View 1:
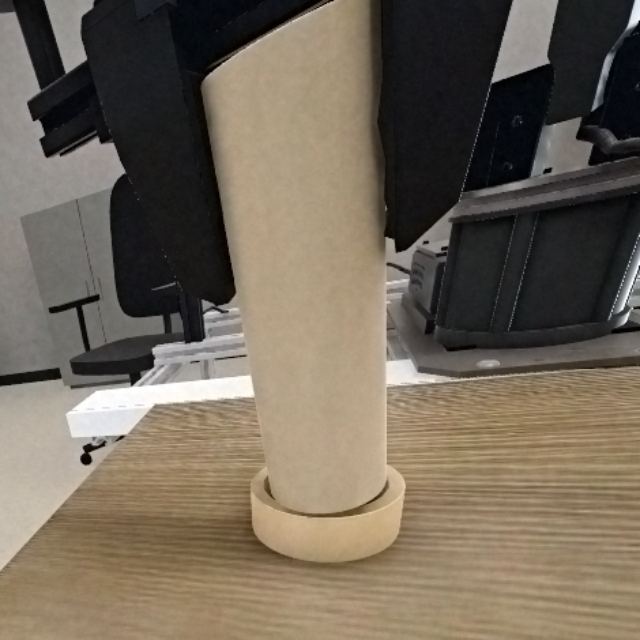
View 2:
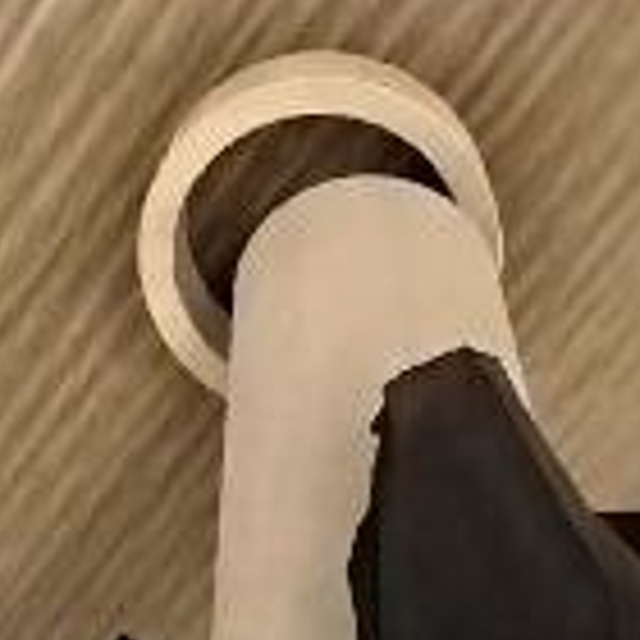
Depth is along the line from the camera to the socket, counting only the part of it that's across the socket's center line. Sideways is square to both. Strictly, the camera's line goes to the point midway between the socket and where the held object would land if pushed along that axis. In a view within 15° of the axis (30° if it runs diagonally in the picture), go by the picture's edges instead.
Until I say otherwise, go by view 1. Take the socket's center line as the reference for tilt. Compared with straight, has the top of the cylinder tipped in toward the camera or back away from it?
It has tipped 7 degrees in toward the camera.

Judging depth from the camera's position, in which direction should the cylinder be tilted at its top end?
Away from the camera's position

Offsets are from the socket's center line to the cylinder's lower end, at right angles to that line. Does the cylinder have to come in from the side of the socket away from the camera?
No

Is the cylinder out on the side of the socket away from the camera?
No

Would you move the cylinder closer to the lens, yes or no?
No

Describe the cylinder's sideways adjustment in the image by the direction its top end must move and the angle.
Right, 6°

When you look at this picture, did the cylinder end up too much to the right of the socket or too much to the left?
right

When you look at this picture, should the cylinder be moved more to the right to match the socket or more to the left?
left

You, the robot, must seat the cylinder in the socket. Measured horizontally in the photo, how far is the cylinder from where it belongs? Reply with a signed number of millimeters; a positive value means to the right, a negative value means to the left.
+0.6 mm
